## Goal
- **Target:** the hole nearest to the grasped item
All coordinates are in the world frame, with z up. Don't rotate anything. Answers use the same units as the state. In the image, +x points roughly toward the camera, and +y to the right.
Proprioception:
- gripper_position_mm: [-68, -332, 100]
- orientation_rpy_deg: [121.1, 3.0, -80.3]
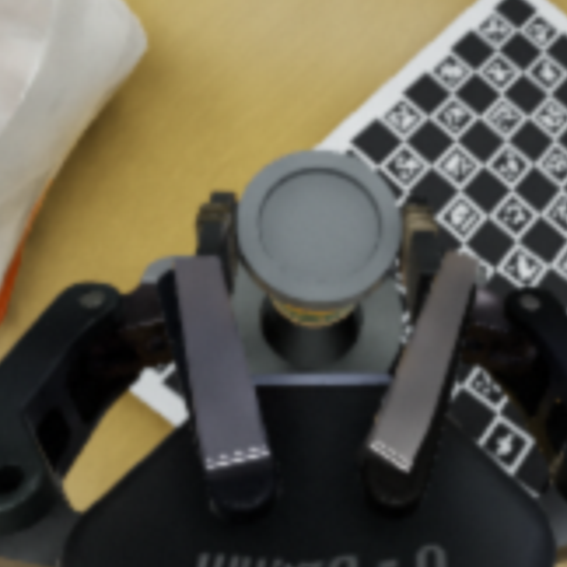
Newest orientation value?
[121.1, 3.0, -80.3]
